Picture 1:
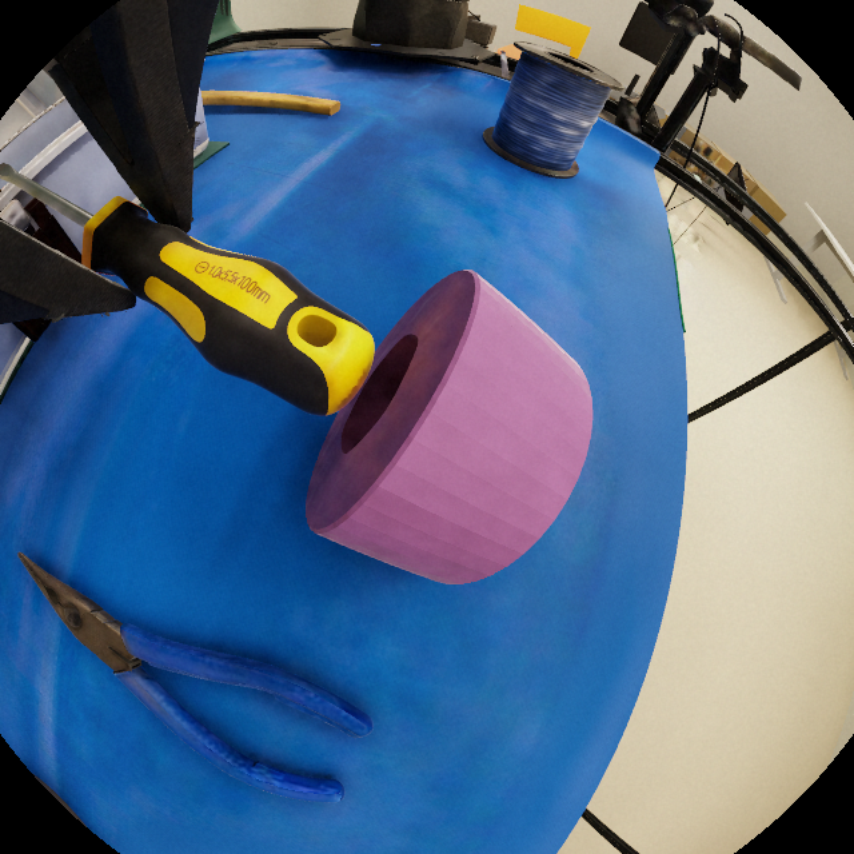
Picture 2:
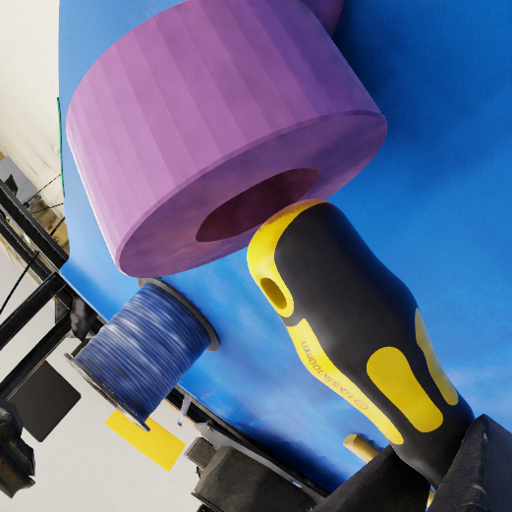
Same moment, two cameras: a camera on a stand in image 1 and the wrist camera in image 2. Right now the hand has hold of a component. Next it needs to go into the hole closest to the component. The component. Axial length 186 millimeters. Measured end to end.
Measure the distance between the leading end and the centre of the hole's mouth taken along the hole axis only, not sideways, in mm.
3 mm
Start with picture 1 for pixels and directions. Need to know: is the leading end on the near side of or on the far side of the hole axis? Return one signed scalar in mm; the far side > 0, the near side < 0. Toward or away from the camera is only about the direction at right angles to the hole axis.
4
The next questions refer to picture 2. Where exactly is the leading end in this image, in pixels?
(276, 213)
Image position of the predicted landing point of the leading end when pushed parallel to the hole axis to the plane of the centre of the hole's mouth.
(271, 203)
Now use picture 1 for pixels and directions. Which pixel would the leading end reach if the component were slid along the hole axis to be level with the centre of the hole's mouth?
(371, 390)
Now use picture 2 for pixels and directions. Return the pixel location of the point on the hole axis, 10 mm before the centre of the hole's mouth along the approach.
(280, 247)
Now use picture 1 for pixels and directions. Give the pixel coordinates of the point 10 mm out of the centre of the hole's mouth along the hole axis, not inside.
(337, 367)
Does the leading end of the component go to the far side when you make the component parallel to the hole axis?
yes
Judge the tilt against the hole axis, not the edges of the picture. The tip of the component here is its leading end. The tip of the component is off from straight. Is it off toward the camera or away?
toward
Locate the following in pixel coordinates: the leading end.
(362, 384)
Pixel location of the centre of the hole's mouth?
(376, 390)
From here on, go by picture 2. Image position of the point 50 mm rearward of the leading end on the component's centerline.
(404, 392)
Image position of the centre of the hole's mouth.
(258, 207)
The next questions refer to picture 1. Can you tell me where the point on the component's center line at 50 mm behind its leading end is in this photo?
(192, 282)
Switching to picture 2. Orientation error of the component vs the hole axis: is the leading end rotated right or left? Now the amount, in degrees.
left, 5°
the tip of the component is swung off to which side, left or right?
left
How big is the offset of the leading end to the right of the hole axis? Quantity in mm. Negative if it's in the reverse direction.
3
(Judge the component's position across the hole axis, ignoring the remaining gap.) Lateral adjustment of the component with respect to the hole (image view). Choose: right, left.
Left
